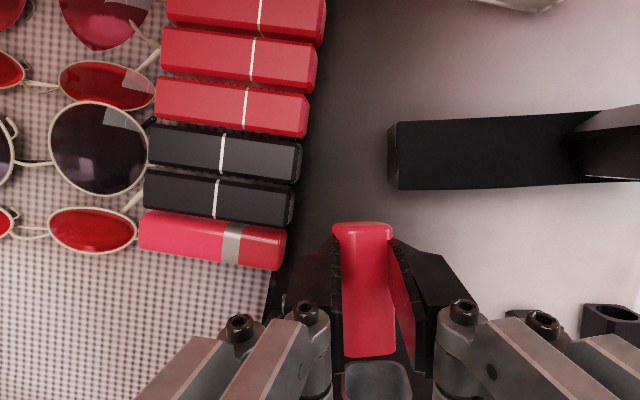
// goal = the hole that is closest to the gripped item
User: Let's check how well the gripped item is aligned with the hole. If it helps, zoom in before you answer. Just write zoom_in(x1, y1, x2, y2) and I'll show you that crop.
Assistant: zoom_in(210, 140, 470, 400)
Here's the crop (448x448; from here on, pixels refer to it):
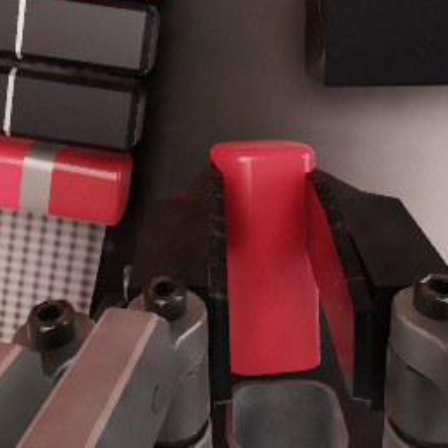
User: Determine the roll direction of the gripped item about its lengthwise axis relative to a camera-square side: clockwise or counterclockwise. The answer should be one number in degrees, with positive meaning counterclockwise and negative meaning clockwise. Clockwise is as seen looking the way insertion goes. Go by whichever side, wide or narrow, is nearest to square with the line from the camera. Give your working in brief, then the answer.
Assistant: Across its leading end, its midline runs from (220, 354) to (310, 345)
Square to the camera, that would run from (220, 349) to (313, 351)
So it's rolled about 14° counterclockwise
Final answer: 14
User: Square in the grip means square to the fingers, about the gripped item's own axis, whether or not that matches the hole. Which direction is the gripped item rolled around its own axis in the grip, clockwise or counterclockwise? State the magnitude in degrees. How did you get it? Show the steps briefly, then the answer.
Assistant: Across its leading end, its midline runs from (220, 354) to (310, 345)
Square in the fingers, that would run from (220, 350) to (312, 349)
So it's rolled about 10° counterclockwise
Final answer: counterclockwise, 10°
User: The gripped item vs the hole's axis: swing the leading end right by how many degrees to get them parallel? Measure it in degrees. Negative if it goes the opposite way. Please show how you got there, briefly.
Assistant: Leading end at (266, 350)
30 mm back along its center line: (262, 216)
If it were straight, that would be at (260, 220)
The difference has a component of 1.7 px right
At about 4.6 px/mm, that's 1.7 / 4.6 = 0.4 mm
Its back end leans asin(0.4 / 30) = 1° that way, so its leading end points left
Final answer: 1
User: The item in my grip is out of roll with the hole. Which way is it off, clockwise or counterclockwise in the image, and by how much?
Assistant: Counterclockwise, by 12°.
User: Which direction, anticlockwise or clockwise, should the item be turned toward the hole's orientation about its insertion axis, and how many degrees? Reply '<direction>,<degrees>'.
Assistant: clockwise,12
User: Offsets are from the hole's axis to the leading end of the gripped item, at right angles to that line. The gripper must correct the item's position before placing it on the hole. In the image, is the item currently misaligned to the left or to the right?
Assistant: To the left
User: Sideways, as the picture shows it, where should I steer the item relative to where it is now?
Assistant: Further right
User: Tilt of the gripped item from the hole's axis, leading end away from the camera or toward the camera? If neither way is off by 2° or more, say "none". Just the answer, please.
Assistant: toward
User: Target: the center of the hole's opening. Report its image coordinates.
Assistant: (284, 415)
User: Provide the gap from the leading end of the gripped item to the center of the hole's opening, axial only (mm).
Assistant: 15.6 mm
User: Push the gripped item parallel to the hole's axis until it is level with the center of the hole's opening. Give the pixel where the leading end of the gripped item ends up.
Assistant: (269, 414)
